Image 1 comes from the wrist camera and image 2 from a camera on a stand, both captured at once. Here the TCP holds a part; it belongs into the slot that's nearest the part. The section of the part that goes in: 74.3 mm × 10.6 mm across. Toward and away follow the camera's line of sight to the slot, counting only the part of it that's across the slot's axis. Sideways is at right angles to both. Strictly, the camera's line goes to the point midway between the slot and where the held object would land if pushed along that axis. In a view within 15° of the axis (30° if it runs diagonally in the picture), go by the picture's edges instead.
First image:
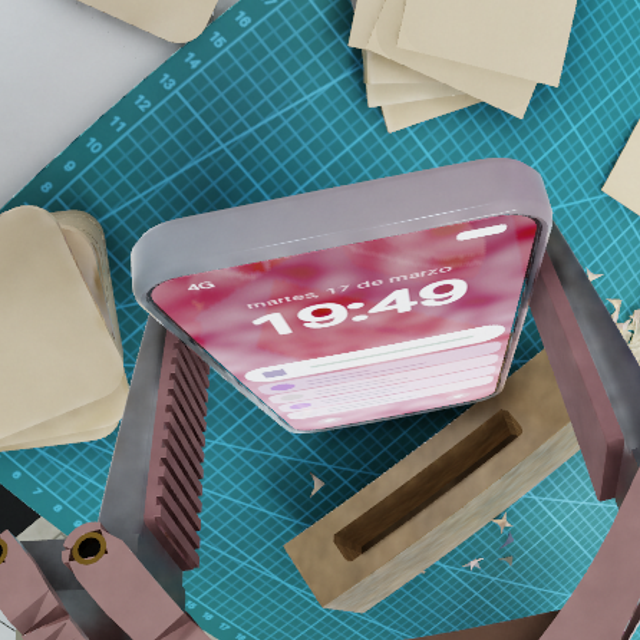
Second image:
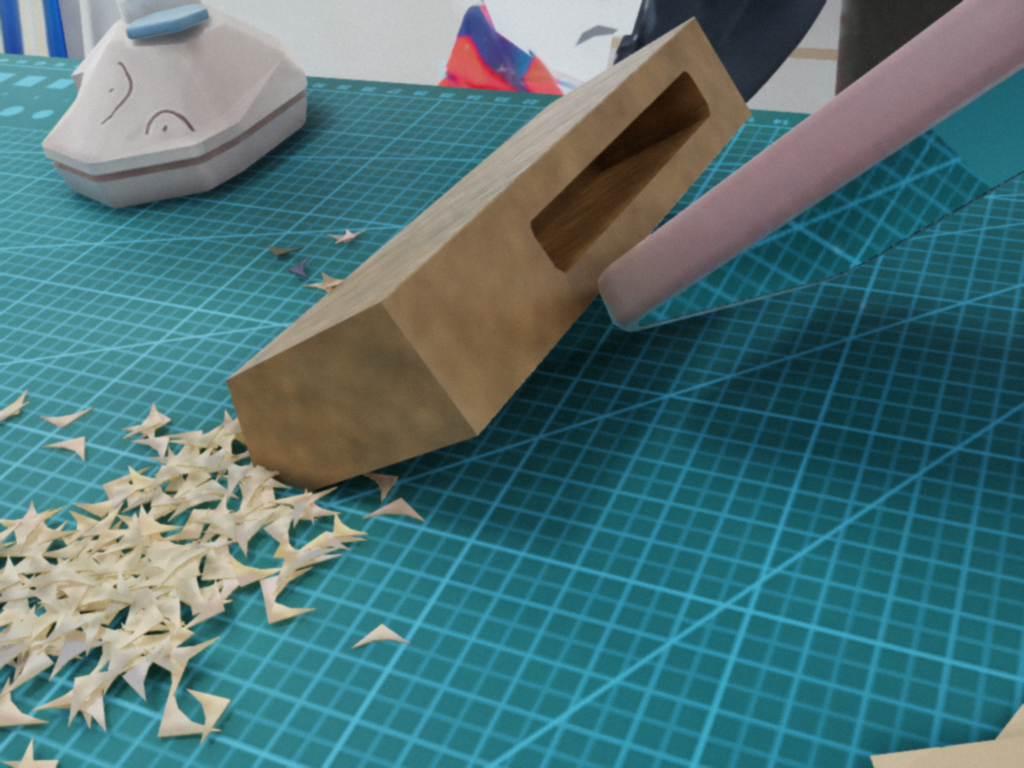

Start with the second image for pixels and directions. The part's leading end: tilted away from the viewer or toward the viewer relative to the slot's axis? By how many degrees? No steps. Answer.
Away, 8°
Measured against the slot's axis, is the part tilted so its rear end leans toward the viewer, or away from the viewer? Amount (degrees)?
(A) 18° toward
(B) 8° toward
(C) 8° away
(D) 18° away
B
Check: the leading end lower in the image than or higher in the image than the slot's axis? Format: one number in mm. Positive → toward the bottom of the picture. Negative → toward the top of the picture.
+29.9
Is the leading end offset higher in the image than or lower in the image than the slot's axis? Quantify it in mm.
Lower, 29.9 mm
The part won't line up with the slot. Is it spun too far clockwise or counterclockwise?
It's spun 26° too far clockwise.
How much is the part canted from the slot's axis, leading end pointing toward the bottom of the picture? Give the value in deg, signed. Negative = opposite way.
+10
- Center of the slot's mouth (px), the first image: x=427, y=486
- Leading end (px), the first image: x=393, y=404
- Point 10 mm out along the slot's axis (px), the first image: x=421, y=480
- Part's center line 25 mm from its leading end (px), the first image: x=388, y=388
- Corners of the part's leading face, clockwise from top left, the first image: x=303, y=405, x=478, y=372, x=485, y=401, x=308, y=434
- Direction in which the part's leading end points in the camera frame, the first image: [0.09, 0.43, 0.90]
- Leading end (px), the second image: x=718, y=285
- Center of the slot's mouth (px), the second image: x=630, y=162
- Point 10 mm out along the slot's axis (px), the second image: x=668, y=142
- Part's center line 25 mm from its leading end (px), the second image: x=807, y=228
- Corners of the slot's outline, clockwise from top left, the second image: x=527, y=225, x=686, y=68, x=712, y=112, x=562, y=277
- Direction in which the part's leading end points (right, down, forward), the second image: [-0.51, 0.35, 0.79]
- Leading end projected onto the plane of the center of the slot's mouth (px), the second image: x=689, y=296
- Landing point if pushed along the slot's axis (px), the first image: x=398, y=410
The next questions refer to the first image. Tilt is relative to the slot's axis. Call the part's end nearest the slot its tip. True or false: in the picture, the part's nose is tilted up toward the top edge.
True
